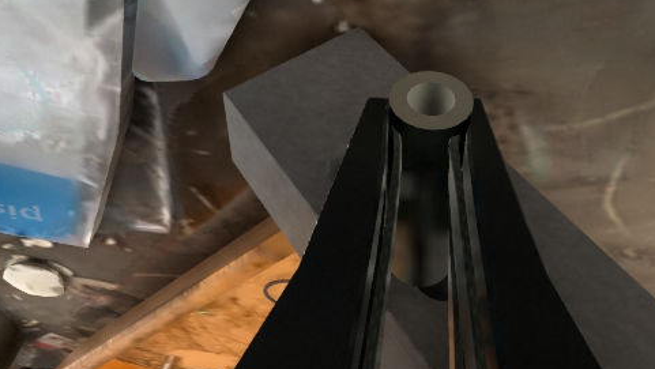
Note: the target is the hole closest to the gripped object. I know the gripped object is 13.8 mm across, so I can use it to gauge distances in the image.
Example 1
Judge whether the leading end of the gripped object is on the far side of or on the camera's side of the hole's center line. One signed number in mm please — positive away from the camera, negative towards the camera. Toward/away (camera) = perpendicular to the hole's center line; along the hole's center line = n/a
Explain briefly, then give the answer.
Leading end at [419, 253], hole at [441, 266]
Gap along the axis ≈ 14.4 mm
Pushed straight in, it lands at [411, 283]
Its miss has a component of 27.7 px towards the camera
Scale that way ≈ 4.52 px/mm
Offset = 27.7 / 4.52 = 6.1 mm
=> -6.1
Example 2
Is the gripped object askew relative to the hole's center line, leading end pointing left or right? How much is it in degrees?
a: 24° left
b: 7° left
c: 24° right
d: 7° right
d
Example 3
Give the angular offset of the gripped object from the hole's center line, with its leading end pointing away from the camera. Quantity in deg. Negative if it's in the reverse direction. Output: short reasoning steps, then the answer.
Leading end at [419, 253]
30 mm back along its center line: [427, 149]
If it were straight, that would be at [442, 169]
The difference has a component of 14.3 px away from the camera
At about 4.92 px/mm, that's 14.3 / 4.92 = 2.9 mm
Its rear end leans asin(2.9 / 30) = 6° that way, so its leading end points towards the camera
=> -6
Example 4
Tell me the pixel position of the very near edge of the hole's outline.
[431, 298]
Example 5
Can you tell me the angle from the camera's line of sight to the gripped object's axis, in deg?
33°
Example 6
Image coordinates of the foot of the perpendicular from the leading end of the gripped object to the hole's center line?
[451, 235]
